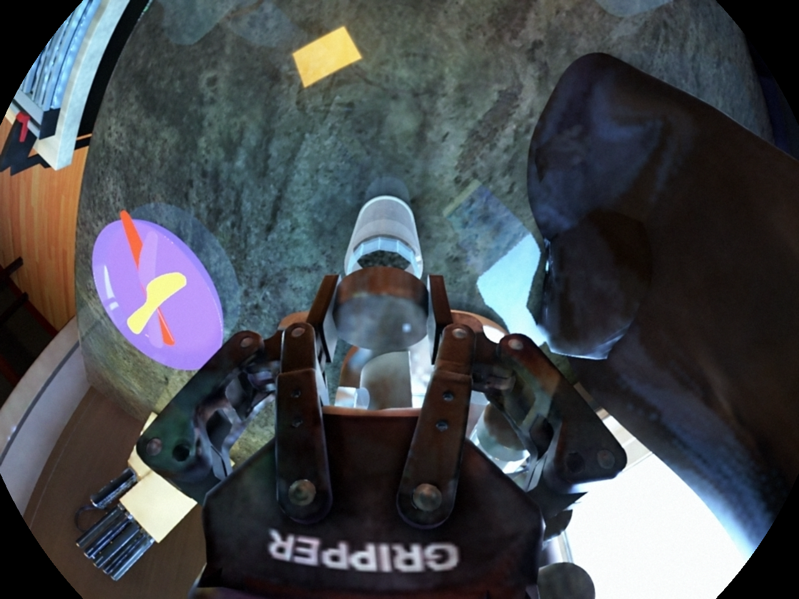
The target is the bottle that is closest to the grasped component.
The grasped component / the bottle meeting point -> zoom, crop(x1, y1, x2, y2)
crop(320, 210, 480, 370)
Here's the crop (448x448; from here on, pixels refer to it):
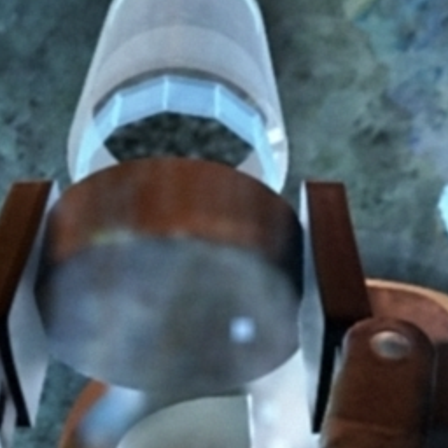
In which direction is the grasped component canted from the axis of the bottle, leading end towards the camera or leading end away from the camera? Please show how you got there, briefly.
If it were straight, the grasped component would be seen about 34° from end-on
It's seen about 51° from end-on
Its tail end leans 51 - 34 = 17° away from the camera, so its leading end points towards the camera
=> Towards
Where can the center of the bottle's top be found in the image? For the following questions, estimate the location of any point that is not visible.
(175, 198)
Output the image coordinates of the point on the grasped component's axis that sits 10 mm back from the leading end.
(171, 298)
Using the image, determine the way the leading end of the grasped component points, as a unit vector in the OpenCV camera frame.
[0.00, -0.78, 0.63]
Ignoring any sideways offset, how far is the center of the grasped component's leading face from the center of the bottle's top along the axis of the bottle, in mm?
15.3 mm
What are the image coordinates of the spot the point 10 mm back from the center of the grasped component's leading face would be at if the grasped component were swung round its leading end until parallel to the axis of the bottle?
(172, 285)
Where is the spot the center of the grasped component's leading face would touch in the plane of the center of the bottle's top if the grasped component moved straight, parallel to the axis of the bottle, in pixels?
(176, 200)
